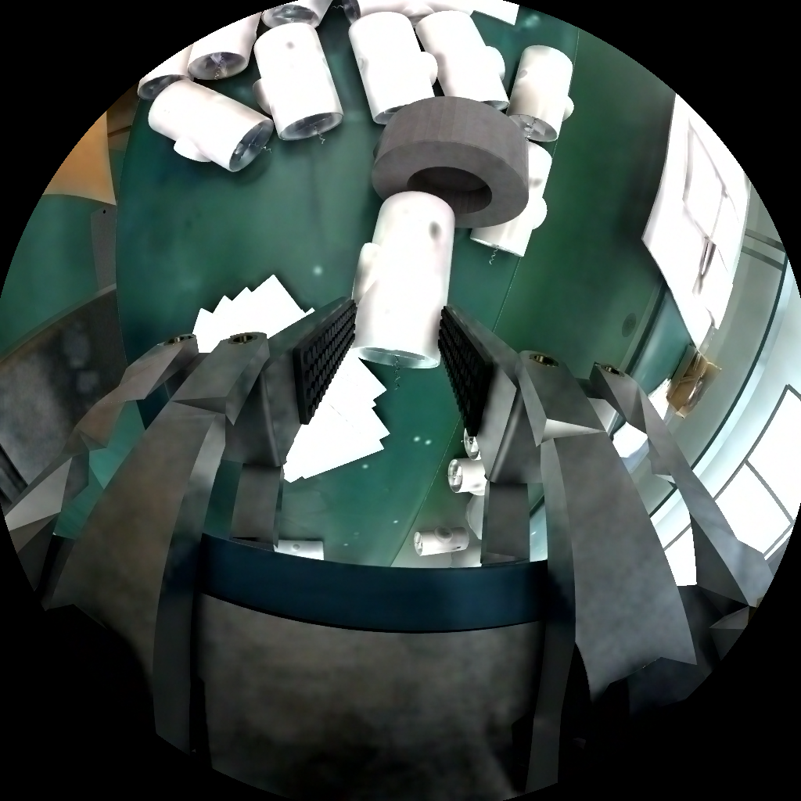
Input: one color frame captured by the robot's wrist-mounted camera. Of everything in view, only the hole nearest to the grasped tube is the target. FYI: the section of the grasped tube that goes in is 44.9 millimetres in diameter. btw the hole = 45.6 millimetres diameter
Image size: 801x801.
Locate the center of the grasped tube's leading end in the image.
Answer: (417, 213)
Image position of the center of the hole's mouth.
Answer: (449, 192)
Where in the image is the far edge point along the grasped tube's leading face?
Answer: (415, 233)
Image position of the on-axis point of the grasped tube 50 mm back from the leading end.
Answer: (406, 283)
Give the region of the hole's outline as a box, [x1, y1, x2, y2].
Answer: [407, 166, 491, 213]
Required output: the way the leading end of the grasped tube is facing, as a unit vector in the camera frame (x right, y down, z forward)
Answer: [0.15, -0.99, 0.05]
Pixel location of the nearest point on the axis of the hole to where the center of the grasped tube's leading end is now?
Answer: (448, 198)
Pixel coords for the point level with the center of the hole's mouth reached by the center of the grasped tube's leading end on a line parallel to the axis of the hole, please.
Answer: (418, 208)
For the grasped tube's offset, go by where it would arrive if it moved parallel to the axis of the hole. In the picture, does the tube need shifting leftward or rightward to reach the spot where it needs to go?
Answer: It needs shifting rightward.
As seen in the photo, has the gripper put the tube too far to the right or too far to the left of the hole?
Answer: It has put it too far to the left.
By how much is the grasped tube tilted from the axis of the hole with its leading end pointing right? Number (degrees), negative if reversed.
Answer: -1
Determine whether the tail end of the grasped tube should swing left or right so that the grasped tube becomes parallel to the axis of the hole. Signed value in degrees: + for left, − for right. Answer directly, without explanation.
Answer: +1
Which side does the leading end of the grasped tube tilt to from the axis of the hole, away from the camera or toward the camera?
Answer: away
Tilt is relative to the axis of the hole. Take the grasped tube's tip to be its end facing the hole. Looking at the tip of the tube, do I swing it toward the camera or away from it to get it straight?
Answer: Toward
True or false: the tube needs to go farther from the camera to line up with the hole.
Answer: False
